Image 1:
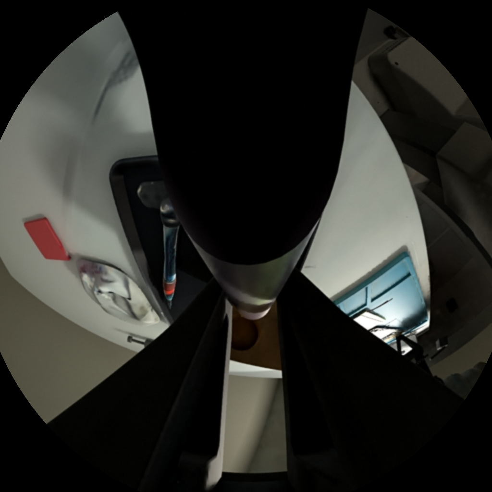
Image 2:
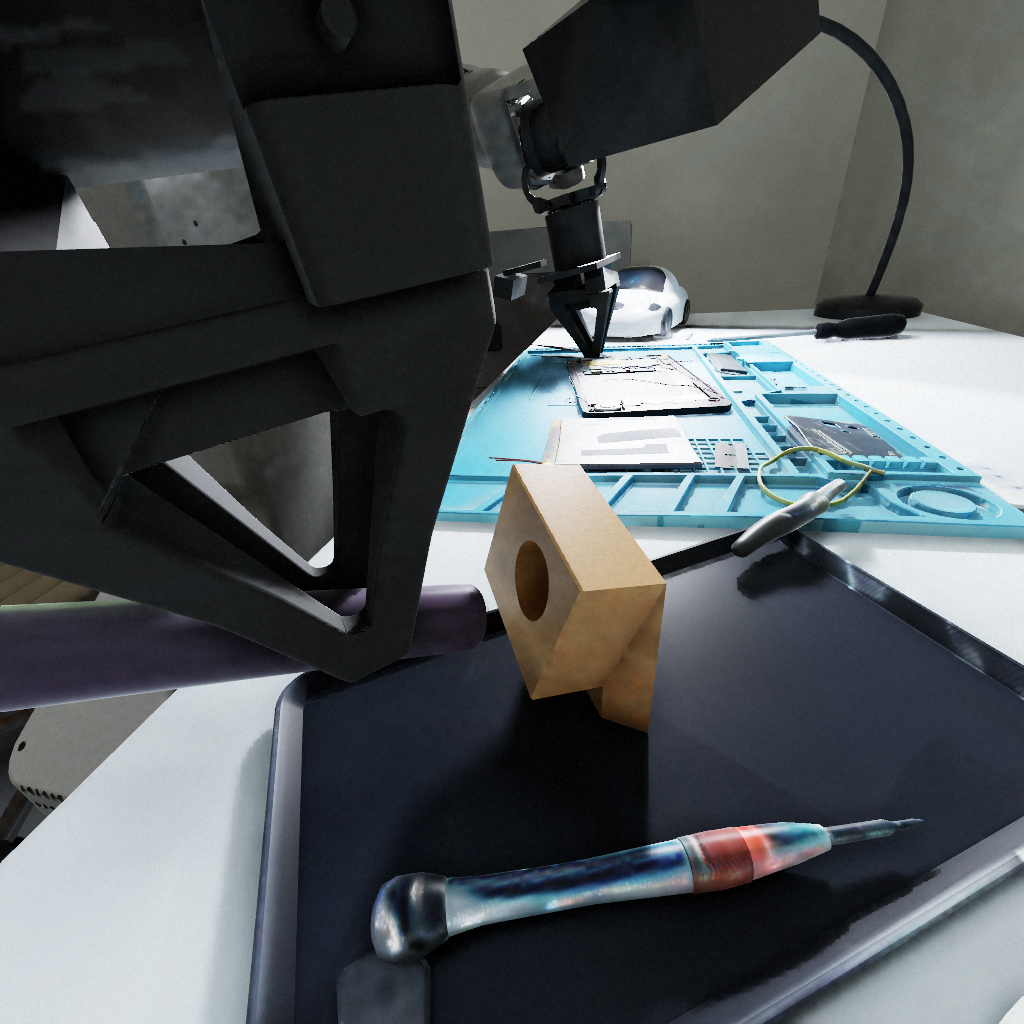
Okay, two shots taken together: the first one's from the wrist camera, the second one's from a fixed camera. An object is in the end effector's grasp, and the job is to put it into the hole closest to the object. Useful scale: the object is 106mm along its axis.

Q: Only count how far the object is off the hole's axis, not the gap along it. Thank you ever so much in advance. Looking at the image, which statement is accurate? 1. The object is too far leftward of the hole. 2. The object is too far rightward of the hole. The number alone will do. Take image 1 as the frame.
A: 2
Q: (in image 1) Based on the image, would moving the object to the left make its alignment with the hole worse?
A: No
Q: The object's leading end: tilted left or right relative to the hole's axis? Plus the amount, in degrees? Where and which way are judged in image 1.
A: right, 7.4°
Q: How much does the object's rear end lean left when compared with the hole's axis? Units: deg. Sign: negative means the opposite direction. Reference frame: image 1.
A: 7.4
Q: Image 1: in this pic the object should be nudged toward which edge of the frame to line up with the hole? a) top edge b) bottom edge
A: b
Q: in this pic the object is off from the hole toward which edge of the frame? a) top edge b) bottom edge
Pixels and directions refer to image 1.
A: a
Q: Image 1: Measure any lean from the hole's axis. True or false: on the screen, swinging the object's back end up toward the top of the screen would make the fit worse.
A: False
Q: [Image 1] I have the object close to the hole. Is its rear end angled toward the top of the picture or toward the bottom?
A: Bottom
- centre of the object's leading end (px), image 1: (253, 302)
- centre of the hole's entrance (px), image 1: (241, 331)
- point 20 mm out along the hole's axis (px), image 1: (244, 325)
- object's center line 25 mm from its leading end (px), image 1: (252, 290)
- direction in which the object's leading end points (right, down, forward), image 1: [0.04, 0.46, 0.89]
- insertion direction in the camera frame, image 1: [-0.09, 0.56, 0.82]
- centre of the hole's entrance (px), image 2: (530, 581)
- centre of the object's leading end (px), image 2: (472, 617)
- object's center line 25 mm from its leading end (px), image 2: (377, 626)
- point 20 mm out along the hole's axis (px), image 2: (454, 588)
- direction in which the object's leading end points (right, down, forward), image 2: [0.85, 0.04, 0.53]
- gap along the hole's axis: 12.7 mm
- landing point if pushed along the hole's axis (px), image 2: (516, 612)
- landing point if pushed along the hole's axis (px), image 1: (250, 308)
